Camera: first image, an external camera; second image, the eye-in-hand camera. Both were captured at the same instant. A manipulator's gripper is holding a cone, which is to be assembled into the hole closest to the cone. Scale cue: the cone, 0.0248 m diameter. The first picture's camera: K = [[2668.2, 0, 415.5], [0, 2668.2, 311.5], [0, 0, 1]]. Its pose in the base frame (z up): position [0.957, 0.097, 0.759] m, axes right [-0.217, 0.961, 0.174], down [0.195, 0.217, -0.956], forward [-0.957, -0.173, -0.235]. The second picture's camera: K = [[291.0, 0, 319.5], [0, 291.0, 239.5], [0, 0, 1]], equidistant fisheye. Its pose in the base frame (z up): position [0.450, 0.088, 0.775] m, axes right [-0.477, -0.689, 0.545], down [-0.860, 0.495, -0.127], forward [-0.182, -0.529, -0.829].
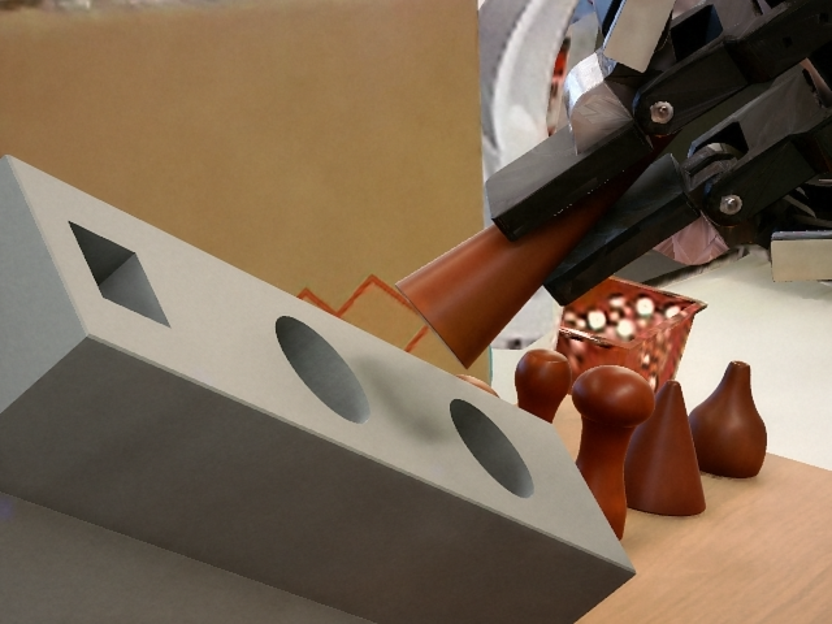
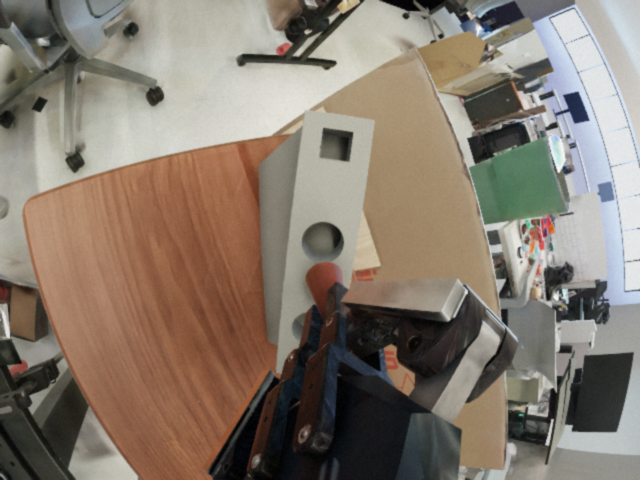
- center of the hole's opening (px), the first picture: (323, 369)
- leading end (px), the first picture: (430, 327)
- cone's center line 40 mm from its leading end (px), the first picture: (568, 211)
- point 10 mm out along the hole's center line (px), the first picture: (356, 341)
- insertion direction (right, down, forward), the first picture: [-0.73, 0.62, 0.29]
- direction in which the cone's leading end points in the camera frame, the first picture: [-0.77, 0.64, -0.02]
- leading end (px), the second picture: (324, 277)
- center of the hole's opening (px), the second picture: (322, 242)
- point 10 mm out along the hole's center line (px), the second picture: (323, 246)
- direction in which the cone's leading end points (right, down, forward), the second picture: [-0.15, -0.47, 0.87]
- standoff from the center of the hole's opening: 19.5 mm
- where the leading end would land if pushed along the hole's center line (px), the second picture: (323, 268)
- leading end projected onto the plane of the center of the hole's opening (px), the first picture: (366, 381)
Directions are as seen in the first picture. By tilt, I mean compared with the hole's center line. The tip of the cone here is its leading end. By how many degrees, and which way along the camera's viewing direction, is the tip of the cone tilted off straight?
18° toward the camera
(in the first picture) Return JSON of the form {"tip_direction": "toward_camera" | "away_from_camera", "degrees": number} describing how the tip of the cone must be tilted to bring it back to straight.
{"tip_direction": "away_from_camera", "degrees": 18}
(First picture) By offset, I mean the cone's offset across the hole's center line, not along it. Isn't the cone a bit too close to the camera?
No
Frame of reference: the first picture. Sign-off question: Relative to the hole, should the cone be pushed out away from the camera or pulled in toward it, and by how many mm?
In toward the camera, 17.1 mm
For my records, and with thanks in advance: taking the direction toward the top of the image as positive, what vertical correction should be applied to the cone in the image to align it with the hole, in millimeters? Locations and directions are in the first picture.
+8.2 mm
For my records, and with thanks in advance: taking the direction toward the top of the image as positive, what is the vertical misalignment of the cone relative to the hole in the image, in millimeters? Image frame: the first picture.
-8.2 mm
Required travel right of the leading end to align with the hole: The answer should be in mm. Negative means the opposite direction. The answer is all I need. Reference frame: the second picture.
-0.8
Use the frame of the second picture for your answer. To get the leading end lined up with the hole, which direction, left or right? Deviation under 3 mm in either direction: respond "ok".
ok
